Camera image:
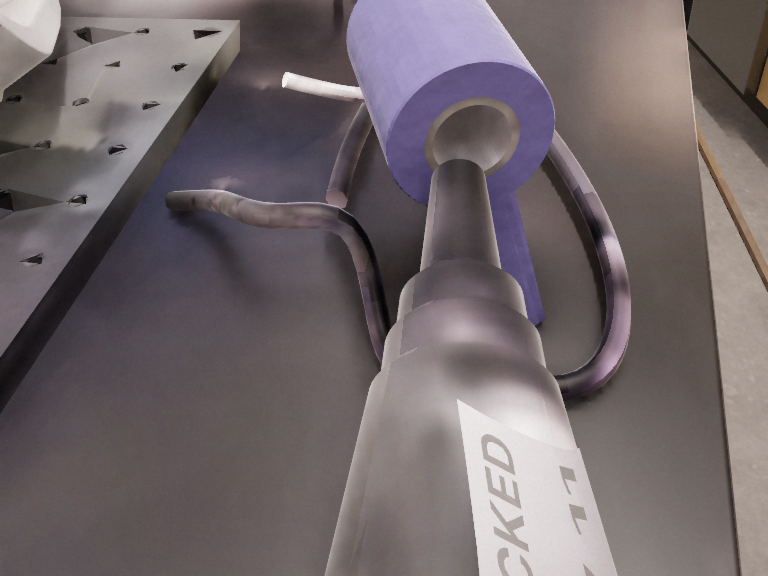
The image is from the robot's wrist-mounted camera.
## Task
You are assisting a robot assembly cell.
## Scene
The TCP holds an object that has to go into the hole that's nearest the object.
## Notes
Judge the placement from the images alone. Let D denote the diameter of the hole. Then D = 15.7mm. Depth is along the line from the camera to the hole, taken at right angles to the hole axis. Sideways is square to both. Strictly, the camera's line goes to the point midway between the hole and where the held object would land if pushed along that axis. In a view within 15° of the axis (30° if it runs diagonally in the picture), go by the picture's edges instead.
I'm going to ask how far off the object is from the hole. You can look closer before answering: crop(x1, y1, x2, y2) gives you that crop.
crop(230, 50, 580, 400)
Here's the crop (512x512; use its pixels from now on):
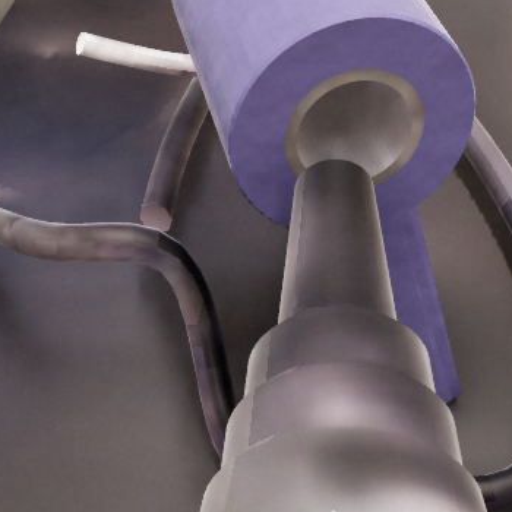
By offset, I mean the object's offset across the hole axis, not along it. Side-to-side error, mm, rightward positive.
-5.5 mm
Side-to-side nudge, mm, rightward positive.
5.5 mm
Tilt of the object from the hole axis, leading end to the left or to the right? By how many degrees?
right, 15.5°
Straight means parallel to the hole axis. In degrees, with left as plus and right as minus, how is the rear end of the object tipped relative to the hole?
+15.5°
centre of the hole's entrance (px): [354, 133]
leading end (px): [334, 189]
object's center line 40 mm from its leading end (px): [340, 447]
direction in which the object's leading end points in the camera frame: [0.04, -0.77, 0.64]
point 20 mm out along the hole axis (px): [400, 223]
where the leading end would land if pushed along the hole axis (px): [316, 151]
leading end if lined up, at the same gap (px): [373, 170]
